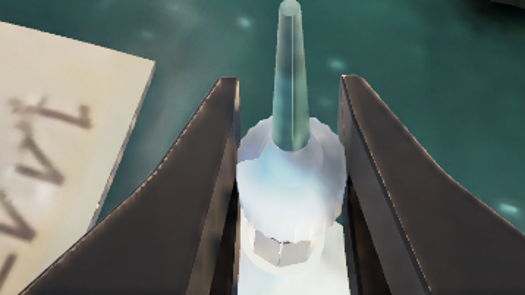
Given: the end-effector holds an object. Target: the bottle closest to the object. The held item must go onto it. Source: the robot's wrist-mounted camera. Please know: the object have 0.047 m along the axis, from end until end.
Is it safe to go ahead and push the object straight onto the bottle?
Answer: No. Tilt the object's rear end 4° right and 9° away from the camera, pivoting on its leading end. Move the object 2.5 mm away from the camera. Then guide it straight on.

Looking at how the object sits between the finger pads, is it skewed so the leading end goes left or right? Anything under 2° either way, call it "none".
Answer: none
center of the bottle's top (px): [286, 209]
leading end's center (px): [291, 190]
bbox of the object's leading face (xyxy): [237, 141, 345, 244]
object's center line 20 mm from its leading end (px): [290, 128]
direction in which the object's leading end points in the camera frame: [0.05, 0.62, 0.78]
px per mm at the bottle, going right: 6.2
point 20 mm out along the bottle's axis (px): [299, 136]
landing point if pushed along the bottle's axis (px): [285, 222]
